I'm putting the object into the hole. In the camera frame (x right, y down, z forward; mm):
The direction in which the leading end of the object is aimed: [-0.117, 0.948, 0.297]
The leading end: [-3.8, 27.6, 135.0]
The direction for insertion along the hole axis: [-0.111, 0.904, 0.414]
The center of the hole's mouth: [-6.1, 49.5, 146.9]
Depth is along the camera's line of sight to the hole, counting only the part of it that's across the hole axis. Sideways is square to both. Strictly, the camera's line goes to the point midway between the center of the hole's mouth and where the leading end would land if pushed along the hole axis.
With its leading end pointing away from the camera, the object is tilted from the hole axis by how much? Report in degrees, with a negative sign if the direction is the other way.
-7
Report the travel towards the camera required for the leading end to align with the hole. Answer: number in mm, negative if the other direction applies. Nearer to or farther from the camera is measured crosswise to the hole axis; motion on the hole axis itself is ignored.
-1.7
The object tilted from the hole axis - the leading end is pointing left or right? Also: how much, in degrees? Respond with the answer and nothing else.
0°
